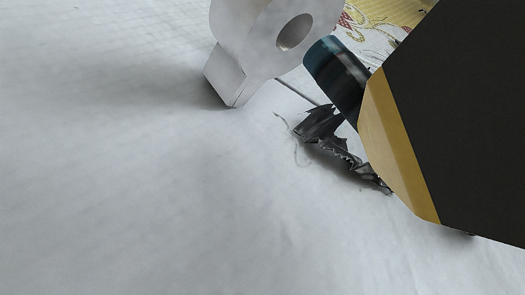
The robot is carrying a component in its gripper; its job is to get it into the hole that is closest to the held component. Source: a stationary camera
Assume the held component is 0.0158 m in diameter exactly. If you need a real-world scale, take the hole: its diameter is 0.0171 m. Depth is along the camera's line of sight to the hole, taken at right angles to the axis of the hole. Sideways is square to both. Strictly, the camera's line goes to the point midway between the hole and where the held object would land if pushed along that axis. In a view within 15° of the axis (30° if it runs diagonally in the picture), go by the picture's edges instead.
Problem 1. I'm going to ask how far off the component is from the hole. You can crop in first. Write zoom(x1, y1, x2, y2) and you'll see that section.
zoom(220, 0, 380, 160)
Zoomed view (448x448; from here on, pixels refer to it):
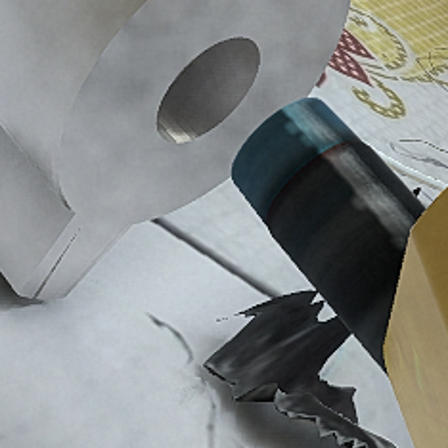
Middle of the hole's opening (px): [208, 92]
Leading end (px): [277, 142]
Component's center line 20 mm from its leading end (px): [377, 257]
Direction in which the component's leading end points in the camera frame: [-0.55, -0.78, 0.31]
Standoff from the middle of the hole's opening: 13.7 mm
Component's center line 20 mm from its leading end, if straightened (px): [380, 253]
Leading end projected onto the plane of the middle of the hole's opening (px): [213, 73]
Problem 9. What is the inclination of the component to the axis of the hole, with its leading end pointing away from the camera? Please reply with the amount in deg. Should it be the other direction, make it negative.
-1
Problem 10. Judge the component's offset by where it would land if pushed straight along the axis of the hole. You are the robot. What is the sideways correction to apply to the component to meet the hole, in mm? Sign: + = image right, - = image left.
-2.1 mm
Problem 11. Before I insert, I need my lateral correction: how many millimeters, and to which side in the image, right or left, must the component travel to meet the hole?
2.1 mm, left
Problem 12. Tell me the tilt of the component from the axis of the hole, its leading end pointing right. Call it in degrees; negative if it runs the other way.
2
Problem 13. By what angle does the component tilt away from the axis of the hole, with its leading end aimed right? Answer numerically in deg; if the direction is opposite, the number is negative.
2
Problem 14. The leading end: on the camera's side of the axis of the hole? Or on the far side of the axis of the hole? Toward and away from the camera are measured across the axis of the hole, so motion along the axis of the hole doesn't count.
Camera's side
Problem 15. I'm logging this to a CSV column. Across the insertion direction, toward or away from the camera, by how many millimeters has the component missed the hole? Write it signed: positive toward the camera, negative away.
2.6
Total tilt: 2 degrees
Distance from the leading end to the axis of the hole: 3.3 mm
